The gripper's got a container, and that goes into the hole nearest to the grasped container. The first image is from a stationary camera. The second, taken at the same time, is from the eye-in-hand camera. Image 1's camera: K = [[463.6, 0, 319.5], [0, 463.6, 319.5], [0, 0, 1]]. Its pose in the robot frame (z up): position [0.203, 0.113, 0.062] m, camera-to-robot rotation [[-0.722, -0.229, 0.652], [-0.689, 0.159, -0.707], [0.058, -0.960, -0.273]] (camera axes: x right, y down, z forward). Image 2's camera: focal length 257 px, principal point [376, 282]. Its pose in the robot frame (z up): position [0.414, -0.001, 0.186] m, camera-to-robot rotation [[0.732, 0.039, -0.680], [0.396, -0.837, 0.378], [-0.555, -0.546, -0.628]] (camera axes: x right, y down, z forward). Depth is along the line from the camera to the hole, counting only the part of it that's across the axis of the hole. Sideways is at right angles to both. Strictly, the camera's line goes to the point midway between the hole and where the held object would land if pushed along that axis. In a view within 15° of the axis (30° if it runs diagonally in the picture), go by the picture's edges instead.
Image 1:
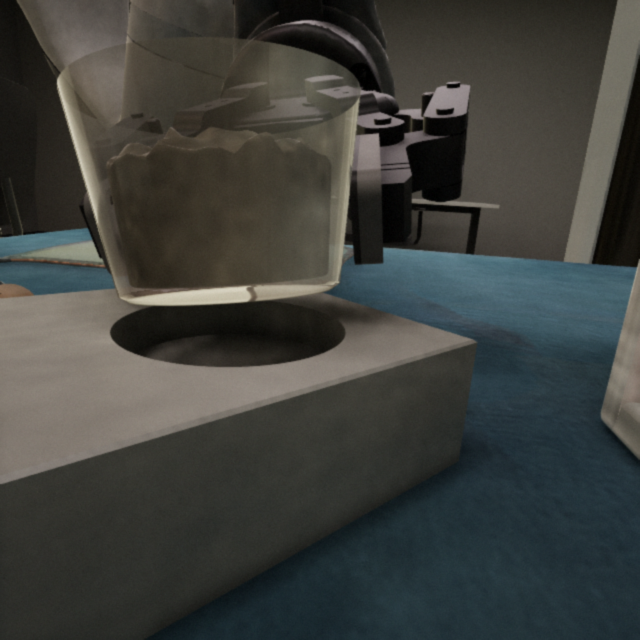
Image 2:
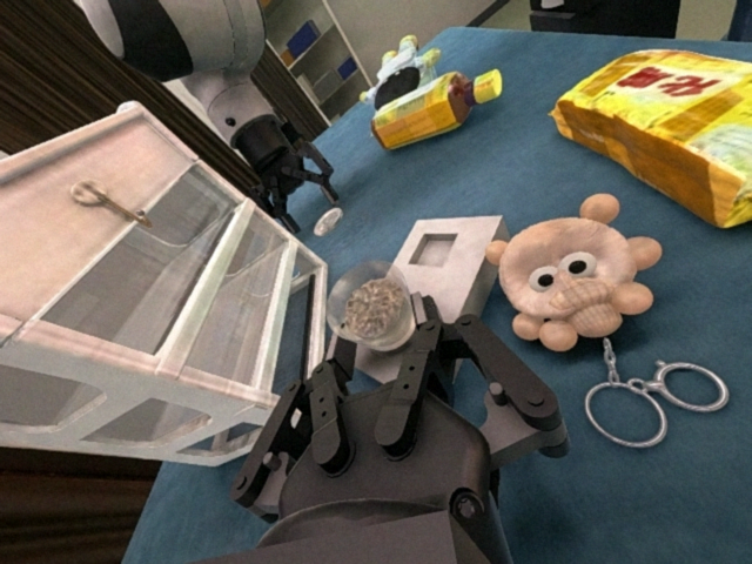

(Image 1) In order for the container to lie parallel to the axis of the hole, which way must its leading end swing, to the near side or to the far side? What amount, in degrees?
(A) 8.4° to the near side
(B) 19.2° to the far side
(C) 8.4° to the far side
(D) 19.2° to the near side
C
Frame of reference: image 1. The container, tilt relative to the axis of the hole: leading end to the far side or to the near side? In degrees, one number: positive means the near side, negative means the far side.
8.4
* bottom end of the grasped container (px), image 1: [233, 293]
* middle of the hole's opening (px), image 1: [233, 324]
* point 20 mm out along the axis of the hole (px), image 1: [233, 235]
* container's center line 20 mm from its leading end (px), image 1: [226, 201]
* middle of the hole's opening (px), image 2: [392, 325]
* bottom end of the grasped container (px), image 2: [388, 321]
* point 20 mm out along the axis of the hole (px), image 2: [379, 313]
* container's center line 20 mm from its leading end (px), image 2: [377, 310]
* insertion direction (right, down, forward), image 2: [0.55, 0.55, 0.63]
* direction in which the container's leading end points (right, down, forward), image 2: [0.43, 0.52, 0.74]
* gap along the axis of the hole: 7.3 mm
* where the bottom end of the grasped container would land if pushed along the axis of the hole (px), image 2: [392, 325]
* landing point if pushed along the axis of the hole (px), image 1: [233, 324]
